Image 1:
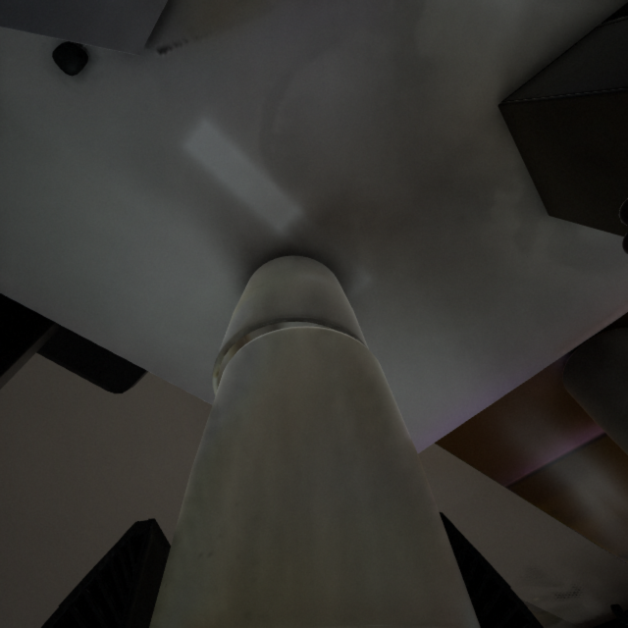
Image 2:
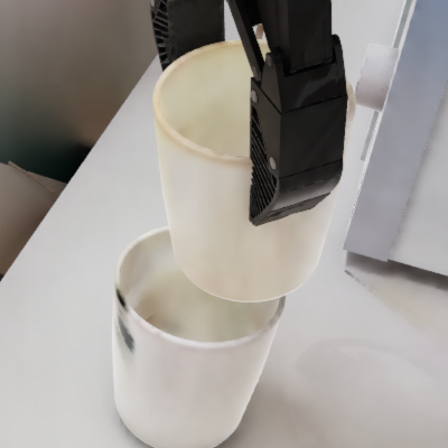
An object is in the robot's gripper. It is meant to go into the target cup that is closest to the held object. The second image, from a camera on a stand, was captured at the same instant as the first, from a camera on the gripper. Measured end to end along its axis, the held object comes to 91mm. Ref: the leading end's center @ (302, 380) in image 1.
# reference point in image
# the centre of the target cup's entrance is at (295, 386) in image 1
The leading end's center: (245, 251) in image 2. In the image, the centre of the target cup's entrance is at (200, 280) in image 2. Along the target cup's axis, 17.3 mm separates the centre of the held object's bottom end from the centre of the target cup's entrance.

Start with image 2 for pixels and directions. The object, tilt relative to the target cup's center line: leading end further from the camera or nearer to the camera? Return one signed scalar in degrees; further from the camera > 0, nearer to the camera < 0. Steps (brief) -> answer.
Leading end at (245, 251)
50 mm back along its center line: (249, 170)
If it were straight, that would be at (264, 166)
The difference has a component of 5.7 px nearer to the camera
At about 1.39 px/mm, that's 5.7 / 1.39 = 4.1 mm
Its rear end leans asin(4.1 / 50) = 5° that way, so its leading end points further from the camera
Final answer: 5

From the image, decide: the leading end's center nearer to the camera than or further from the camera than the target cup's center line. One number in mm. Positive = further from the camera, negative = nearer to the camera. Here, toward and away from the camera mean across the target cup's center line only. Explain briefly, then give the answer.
Image 2: leading end at (245, 251), target cup at (200, 280)
Image 1: leading end at (302, 380), target cup at (295, 386)
Let g be the gap along the axis, d the offset away from image 2's camera, and s the offset to the right in image 2
s ≈ 18.2 mm
In image 2 it looks 17.3 mm out along the axis: 0.72 g + 0.69 d - 0.02 s = 17.3
In image 1 it looks -2.5 mm out along the axis: 0.68 g - 0.39 d - 0.62 s = -2.5
Solving: g = 17.3 mm, d = 7.6 mm
Final answer: 7.6

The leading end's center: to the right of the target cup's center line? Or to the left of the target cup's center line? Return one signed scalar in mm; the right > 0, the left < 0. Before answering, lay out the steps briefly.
Leading end at (245, 251), target cup at (200, 280)
Gap along the axis ≈ 17.3 mm
Pushed straight in, it lands at (240, 277)
Its miss has a component of 38.7 px to the right
Scale that way ≈ 2.13 px/mm
Offset = 38.7 / 2.13 = 18.2 mm
Final answer: 18.2

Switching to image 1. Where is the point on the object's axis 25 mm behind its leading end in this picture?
(305, 431)

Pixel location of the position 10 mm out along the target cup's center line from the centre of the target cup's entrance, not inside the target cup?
(295, 400)

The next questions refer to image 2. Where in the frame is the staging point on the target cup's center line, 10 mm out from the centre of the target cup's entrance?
(203, 265)

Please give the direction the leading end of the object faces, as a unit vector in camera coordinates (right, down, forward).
[0.05, 0.75, 0.66]

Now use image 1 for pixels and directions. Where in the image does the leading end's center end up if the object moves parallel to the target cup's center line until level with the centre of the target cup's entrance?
(301, 355)

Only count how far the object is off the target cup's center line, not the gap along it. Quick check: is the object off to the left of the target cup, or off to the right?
It's off to the right.

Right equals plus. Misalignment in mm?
3.7 mm
